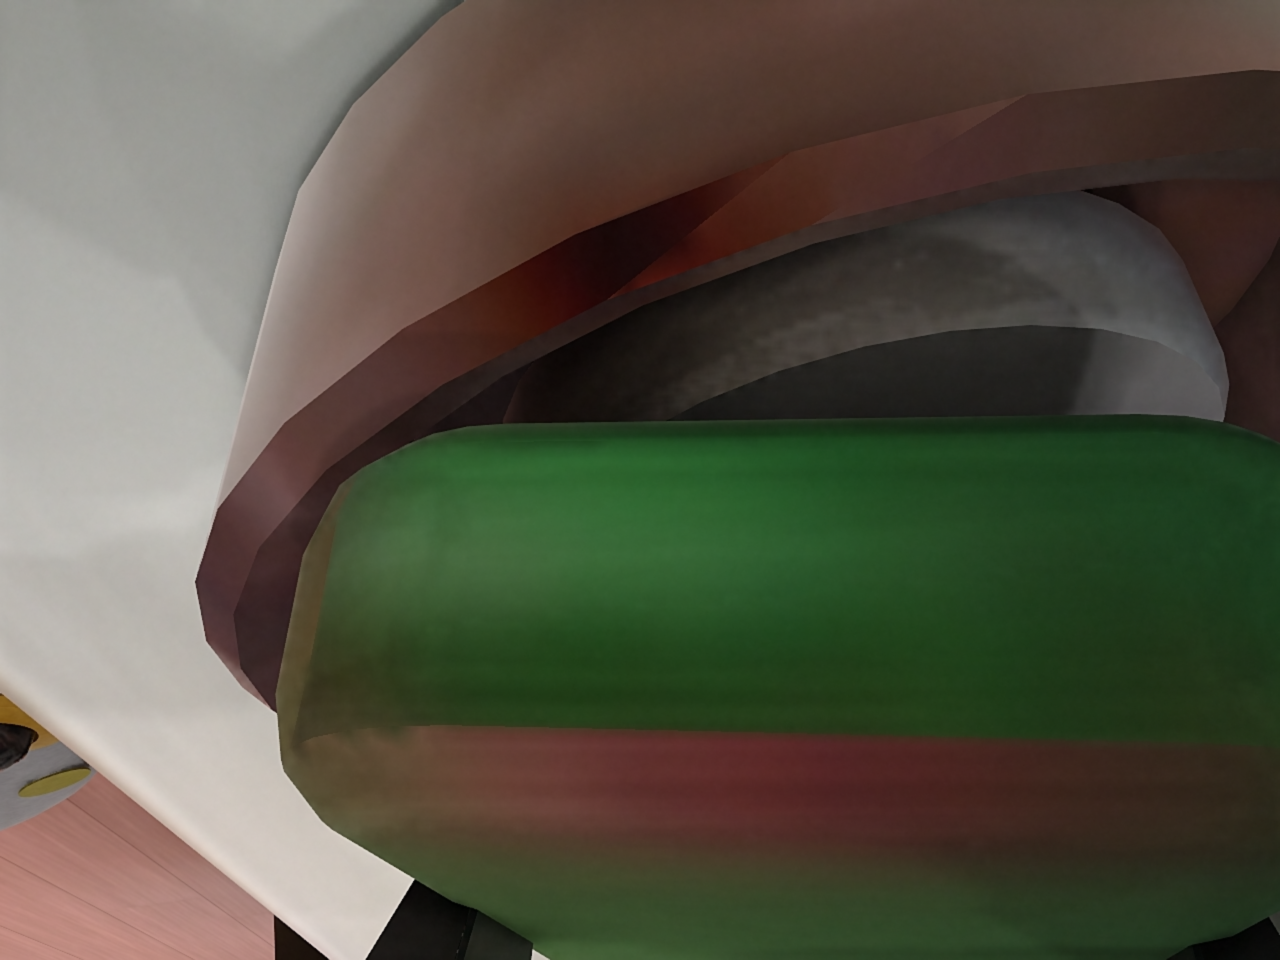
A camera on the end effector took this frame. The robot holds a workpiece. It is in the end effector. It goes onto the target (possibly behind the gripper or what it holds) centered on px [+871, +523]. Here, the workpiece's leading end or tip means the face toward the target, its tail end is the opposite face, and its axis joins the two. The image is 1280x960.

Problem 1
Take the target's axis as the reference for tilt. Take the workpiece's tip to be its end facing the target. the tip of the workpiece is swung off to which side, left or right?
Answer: right

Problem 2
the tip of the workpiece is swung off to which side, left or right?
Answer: right

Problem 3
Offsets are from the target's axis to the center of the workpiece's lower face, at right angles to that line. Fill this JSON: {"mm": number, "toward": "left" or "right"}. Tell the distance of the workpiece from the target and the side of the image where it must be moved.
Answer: {"mm": 5.6, "toward": "right"}

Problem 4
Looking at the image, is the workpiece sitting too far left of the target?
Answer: Yes
